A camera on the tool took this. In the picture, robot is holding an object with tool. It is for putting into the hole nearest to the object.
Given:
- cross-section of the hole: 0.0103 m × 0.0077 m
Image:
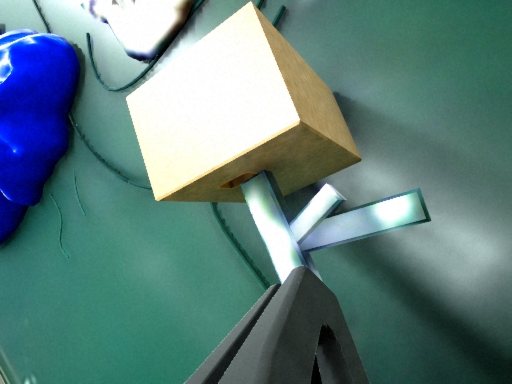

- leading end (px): x=255, y=177
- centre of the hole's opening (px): x=238, y=180
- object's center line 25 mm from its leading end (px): x=286, y=257
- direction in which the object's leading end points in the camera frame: [-0.34, -0.91, 0.25]
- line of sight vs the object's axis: 73.2°
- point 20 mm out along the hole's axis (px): x=261, y=245
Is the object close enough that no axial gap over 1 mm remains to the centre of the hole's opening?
yes
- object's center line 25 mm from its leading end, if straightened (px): x=285, y=258
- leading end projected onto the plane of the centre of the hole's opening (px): x=254, y=175
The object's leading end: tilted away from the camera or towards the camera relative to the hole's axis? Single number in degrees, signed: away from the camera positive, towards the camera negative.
2.1
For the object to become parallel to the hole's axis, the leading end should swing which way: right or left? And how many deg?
right, 0.8°
